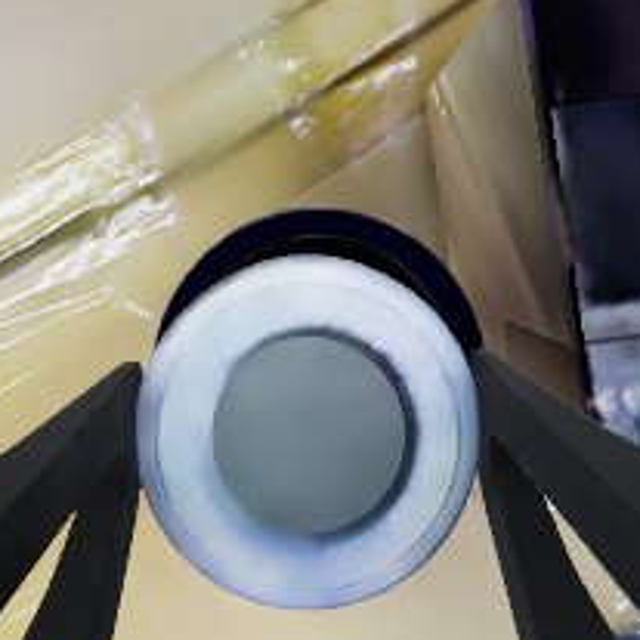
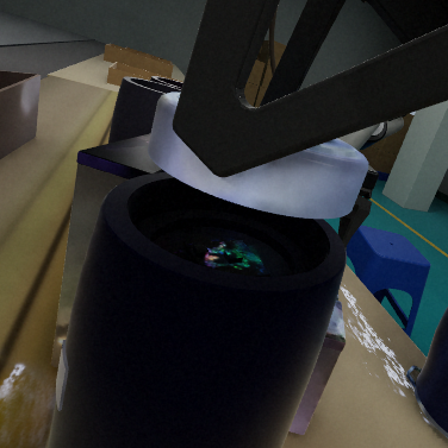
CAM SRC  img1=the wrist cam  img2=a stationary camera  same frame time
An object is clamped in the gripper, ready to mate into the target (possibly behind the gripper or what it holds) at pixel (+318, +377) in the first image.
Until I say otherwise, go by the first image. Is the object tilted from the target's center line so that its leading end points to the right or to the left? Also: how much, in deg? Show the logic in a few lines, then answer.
Leading end at (307, 411)
10 mm back along its center line: (308, 426)
If it were straight, that would be at (307, 426)
The difference has a component of 1.1 px to the right
At about 5.68 px/mm, that's 1.1 / 5.68 = 0.2 mm
Its tail end leans asin(0.2 / 10) = 1° that way, so its leading end points to the left
=> left, 1°
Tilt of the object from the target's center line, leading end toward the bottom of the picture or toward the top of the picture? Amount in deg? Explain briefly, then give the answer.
Leading end at (307, 411)
10 mm back along its center line: (308, 426)
If it were straight, that would be at (307, 426)
The difference has a component of 0.1 px toward the bottom of the picture
At about 5.75 px/mm, that's 0.1 / 5.75 = 0.0 mm
Its tail end leans asin(0.0 / 10) = 0° that way
=> 0°
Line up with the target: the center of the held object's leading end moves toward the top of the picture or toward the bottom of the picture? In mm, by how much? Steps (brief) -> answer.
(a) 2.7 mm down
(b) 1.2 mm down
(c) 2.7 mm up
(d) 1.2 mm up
Leading end at (307, 411), target at (318, 377)
Gap along the axis ≈ 17.0 mm
Pushed straight in, it lands at (308, 390)
Its miss has a component of 12.4 px toward the bottom of the picture
Scale that way ≈ 4.61 px/mm
Offset = 12.4 / 4.61 = 2.7 mm
=> c
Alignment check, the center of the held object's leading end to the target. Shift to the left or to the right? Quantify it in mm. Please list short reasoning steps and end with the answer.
Leading end at (307, 411), target at (318, 377)
Gap along the axis ≈ 17.0 mm
Pushed straight in, it lands at (308, 390)
Its miss has a component of 10.7 px to the left
Scale that way ≈ 4.56 px/mm
Offset = 10.7 / 4.56 = 2.3 mm
=> right, 2.3 mm
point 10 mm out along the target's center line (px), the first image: (319, 388)
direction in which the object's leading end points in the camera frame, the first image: [-0.02, 0.04, 1.00]
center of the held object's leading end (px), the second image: (257, 171)
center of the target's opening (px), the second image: (237, 216)
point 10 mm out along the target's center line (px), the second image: (246, 188)
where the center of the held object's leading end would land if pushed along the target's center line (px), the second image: (243, 221)
